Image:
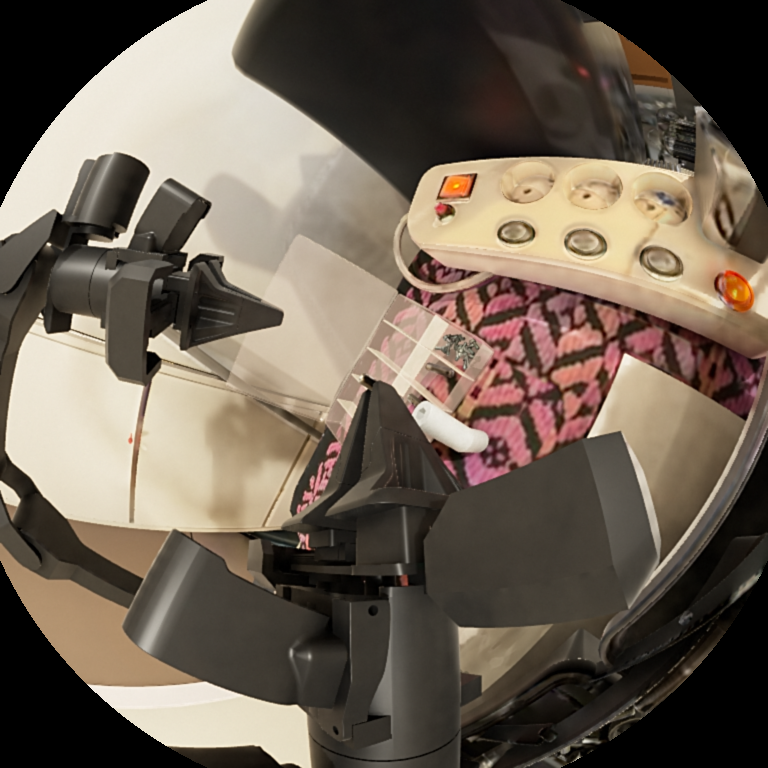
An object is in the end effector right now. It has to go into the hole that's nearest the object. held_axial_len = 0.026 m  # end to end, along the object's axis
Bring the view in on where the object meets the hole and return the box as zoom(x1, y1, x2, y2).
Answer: zoom(350, 360, 460, 470)
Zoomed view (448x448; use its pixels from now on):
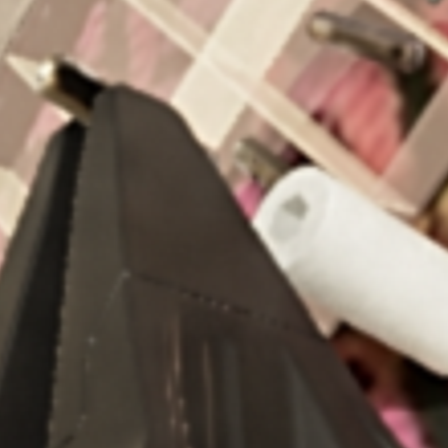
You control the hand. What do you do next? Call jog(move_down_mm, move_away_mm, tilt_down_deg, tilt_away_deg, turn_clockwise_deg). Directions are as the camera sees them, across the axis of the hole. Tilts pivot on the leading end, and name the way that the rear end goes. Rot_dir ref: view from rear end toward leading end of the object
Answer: jog(-0.1, -3.4, 1, -1, 0)
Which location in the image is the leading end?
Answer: [207, 172]
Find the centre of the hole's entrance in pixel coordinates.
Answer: [287, 219]
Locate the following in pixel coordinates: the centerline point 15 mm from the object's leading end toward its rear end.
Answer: [116, 115]
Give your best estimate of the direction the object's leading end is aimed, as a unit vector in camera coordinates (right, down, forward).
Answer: [0.78, 0.50, 0.38]
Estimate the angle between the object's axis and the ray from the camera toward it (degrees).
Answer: 63
